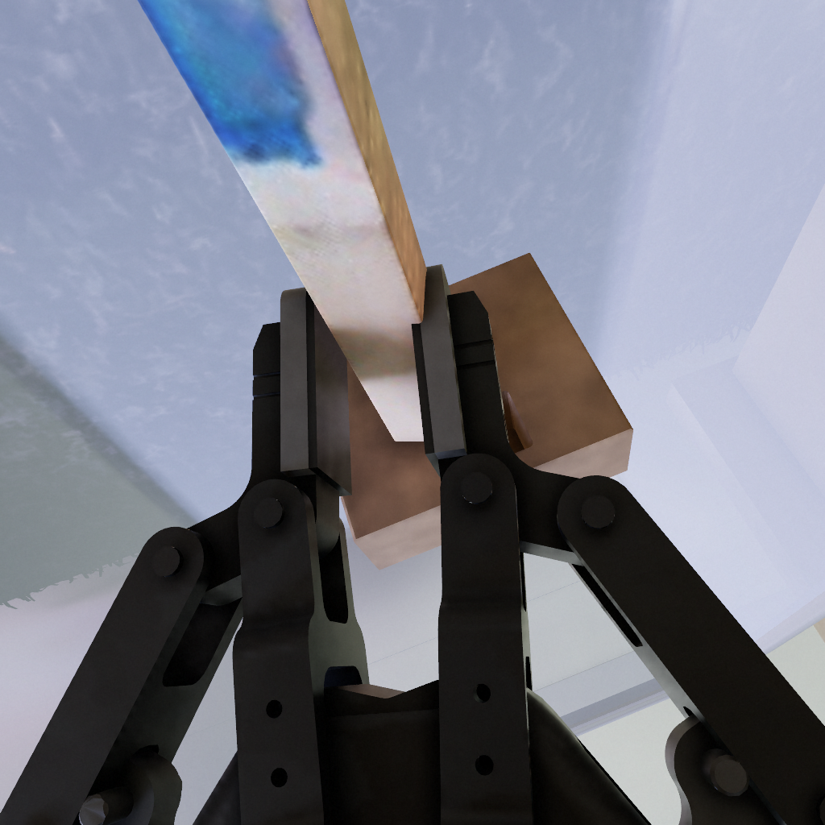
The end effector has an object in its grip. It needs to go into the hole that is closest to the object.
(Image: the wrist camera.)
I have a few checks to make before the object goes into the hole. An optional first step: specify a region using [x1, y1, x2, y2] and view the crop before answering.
[280, 150, 620, 490]
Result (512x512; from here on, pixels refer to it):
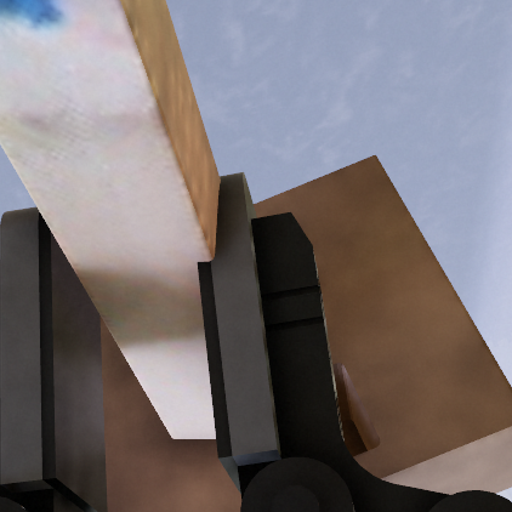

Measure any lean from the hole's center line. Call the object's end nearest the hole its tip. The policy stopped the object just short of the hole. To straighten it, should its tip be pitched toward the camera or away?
Its tip should be pitched toward the camera.
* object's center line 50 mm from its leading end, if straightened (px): (156, 230)
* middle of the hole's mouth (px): (296, 428)
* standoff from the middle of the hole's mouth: 3.4 mm
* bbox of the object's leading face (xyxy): [171, 375, 281, 440]
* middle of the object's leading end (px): (226, 407)
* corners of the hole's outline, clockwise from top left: (215, 412), (341, 361), (382, 444), (249, 498)

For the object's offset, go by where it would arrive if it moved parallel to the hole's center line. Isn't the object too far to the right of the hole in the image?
No

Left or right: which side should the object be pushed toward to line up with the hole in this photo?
right

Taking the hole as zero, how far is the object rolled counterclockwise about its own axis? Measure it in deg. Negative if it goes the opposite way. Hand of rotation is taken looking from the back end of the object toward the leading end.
-24
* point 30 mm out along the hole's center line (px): (271, 336)

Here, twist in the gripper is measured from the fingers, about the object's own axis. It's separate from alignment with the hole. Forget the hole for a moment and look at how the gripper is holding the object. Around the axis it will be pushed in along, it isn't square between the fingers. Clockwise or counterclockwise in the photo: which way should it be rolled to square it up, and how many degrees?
counterclockwise, 8 degrees

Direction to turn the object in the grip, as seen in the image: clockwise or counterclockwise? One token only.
counterclockwise

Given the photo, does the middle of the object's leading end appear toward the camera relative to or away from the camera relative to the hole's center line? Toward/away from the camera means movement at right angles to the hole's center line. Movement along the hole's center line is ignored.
away

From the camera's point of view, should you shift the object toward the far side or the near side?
The near side

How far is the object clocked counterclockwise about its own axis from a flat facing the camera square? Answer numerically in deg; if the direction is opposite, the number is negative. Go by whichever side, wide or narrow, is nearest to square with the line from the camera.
-25
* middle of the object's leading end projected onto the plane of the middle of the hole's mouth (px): (230, 416)
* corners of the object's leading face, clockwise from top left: (178, 376), (281, 375), (277, 440), (171, 440)
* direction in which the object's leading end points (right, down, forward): [0.20, 0.42, 0.89]
